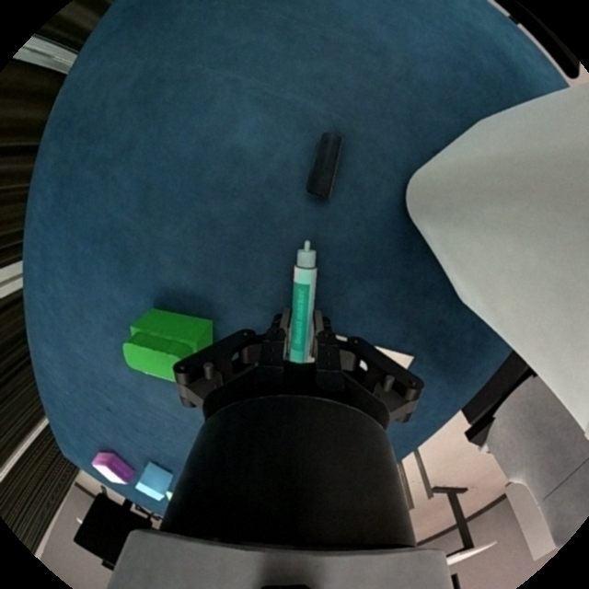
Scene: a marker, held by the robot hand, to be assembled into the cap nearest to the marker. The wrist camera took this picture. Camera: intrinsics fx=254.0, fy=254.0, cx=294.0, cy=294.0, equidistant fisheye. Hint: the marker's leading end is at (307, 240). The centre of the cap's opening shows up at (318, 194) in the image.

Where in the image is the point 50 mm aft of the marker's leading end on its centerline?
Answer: (303, 306)
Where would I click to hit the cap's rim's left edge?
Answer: (308, 192)
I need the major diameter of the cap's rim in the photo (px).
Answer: 21 px
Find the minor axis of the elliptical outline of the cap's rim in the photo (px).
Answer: 1 px
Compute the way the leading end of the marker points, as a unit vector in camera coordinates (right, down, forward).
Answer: [0.05, -0.94, -0.33]
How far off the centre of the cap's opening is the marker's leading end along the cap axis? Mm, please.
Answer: 33 mm
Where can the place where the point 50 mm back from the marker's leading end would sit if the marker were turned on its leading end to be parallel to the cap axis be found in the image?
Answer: (292, 304)
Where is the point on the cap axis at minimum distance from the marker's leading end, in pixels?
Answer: (307, 240)
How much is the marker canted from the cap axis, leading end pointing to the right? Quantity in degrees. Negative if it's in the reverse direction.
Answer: -10
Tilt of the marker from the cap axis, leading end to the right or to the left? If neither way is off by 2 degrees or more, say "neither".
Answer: left
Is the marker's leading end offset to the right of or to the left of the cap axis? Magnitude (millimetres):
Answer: 0 mm
